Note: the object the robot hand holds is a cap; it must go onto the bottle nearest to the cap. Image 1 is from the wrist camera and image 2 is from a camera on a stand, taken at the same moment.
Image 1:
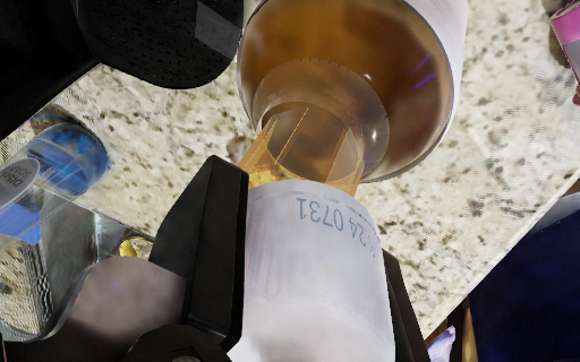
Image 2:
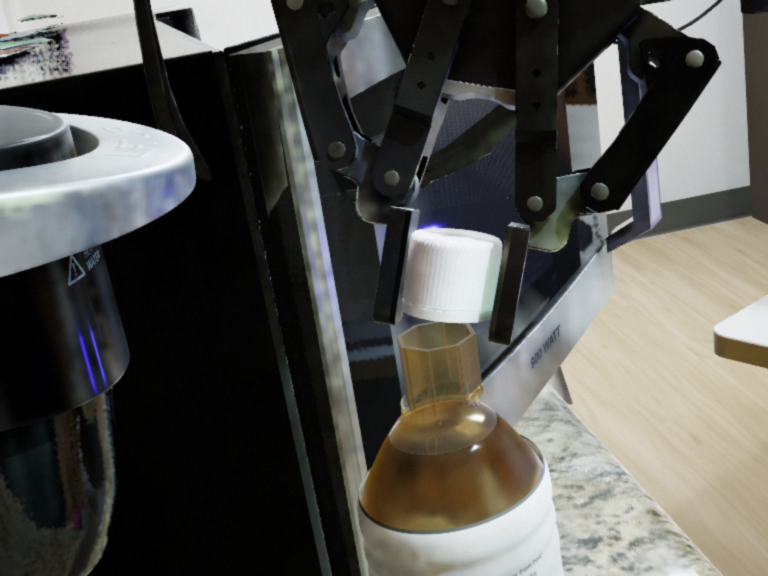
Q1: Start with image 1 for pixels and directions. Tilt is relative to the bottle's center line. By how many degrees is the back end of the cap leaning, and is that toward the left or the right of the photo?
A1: 13°, toward the right.

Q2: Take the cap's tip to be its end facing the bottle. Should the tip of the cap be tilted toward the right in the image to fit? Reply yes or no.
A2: yes

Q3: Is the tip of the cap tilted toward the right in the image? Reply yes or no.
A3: no

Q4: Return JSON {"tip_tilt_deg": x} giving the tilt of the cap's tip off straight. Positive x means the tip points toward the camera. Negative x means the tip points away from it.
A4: {"tip_tilt_deg": -5}

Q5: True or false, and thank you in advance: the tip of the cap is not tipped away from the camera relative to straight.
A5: False

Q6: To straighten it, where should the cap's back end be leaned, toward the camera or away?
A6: It should be leaned away from the camera.

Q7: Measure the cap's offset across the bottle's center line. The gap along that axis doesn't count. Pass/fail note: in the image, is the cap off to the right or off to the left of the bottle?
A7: Off to the right
